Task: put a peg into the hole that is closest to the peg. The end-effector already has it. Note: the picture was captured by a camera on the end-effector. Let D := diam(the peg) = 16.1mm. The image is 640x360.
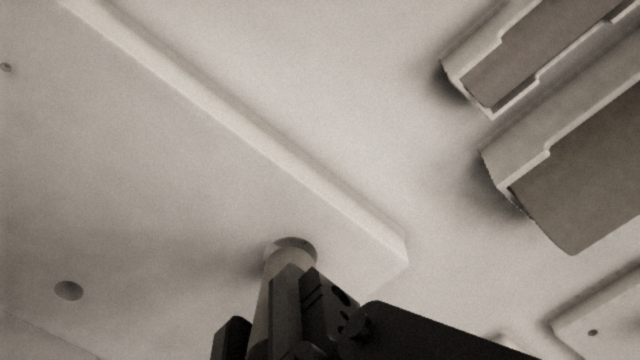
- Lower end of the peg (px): [290, 269]
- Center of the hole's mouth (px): [290, 257]
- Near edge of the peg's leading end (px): [290, 246]
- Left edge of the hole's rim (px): [263, 258]
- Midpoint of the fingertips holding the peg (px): [281, 332]
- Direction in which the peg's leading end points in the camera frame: [0.02, -0.34, 0.94]
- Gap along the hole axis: 5.1 mm
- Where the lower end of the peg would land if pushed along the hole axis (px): [290, 258]
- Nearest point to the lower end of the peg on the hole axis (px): [290, 268]

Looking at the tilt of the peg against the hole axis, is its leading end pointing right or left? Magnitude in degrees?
Right, 4°

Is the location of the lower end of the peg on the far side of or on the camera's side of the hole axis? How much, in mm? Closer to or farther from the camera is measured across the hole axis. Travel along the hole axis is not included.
Far side, 0.3 mm

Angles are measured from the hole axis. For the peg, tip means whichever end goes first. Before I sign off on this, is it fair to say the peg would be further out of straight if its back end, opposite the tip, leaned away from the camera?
No

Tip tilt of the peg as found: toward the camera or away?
As found, the tip is tilted 16° away from the camera.
